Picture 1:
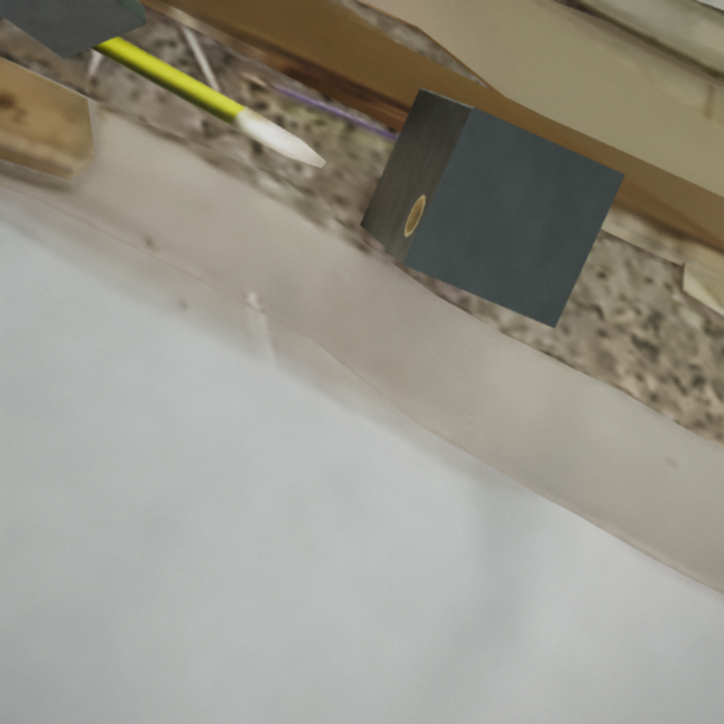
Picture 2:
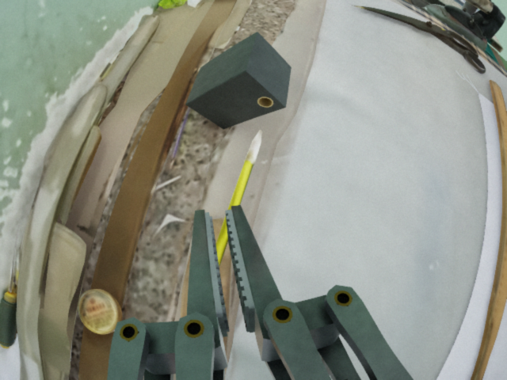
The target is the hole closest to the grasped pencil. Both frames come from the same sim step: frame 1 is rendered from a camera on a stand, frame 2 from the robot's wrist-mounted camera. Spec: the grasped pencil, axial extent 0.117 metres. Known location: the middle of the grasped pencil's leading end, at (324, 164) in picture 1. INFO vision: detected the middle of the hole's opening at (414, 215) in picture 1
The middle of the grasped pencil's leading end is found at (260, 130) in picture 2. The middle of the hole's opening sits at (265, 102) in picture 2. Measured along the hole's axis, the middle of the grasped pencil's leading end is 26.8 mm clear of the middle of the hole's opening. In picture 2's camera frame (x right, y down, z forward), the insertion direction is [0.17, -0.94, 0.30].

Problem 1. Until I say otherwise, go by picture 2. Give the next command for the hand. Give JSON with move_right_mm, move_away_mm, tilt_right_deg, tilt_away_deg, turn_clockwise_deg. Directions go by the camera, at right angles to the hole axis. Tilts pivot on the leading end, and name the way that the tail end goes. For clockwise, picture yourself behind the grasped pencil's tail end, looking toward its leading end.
{"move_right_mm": -0.6, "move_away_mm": 4.8, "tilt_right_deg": 7, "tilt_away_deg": 1, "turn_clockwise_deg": 0}
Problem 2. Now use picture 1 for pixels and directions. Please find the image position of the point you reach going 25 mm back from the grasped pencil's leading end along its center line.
(233, 114)
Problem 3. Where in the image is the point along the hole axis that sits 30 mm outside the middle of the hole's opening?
(305, 168)
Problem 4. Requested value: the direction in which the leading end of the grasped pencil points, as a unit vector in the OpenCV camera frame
[0.87, 0.47, 0.17]
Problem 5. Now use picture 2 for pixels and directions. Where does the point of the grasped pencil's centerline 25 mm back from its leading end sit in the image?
(248, 165)
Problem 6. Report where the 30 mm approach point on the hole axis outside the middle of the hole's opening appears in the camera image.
(258, 138)
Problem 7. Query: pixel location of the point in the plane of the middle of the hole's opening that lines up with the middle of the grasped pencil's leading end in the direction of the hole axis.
(266, 98)
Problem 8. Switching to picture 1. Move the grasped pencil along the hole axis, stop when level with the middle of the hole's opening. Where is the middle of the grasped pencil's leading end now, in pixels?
(422, 207)
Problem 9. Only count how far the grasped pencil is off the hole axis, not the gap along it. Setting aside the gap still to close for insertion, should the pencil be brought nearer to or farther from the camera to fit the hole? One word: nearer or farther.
farther
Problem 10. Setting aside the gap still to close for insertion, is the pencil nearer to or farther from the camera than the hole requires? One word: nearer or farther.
nearer
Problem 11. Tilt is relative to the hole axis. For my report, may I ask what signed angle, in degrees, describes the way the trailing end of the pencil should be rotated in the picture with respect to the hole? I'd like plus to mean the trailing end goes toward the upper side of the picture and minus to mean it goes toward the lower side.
-6°
